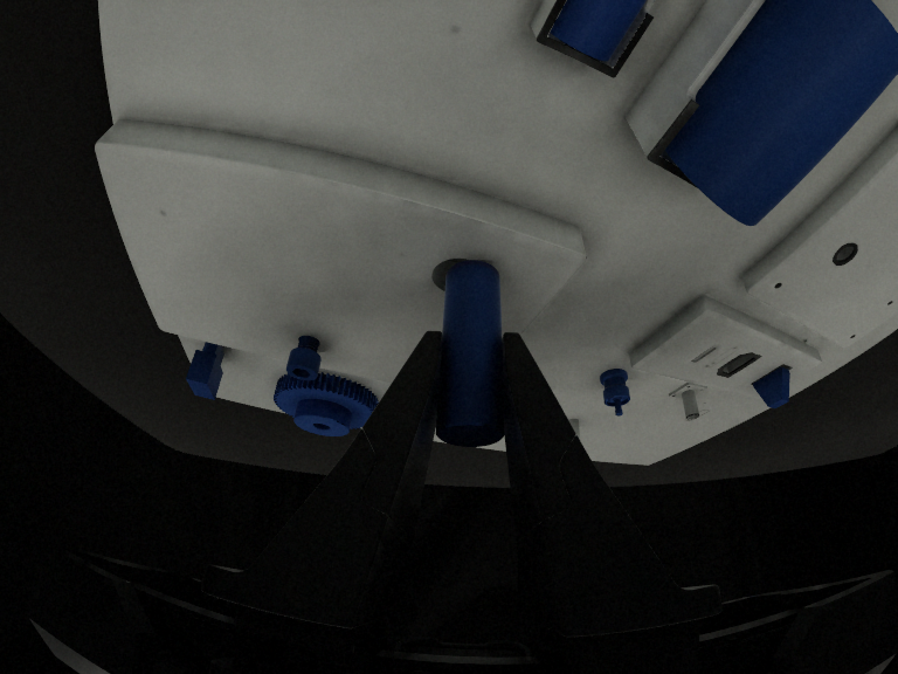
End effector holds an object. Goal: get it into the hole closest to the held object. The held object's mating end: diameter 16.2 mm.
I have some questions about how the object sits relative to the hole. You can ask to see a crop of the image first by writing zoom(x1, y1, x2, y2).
zoom(330, 200, 600, 470)
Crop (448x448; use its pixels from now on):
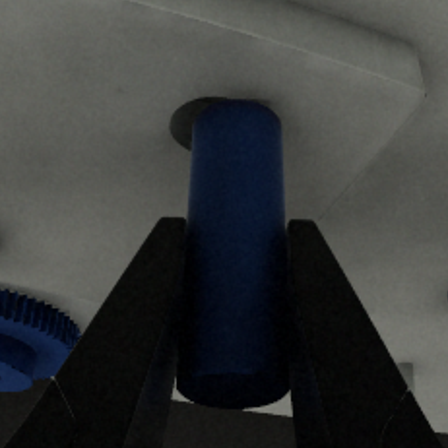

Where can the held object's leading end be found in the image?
[237, 128]

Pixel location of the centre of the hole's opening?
[215, 128]

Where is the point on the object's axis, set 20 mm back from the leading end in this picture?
[236, 219]

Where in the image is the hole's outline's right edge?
[261, 130]

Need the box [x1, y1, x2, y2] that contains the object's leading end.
[193, 97, 282, 156]

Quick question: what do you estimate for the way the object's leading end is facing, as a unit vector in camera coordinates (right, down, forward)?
[0.04, -0.83, 0.55]

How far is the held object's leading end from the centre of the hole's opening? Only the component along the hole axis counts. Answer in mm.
1.7 mm

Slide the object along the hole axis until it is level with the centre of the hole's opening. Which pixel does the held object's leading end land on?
[237, 121]

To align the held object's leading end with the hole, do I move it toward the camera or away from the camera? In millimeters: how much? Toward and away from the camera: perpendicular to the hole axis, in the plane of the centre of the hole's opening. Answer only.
2.3 mm away

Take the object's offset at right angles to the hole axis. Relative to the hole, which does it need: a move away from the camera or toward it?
away
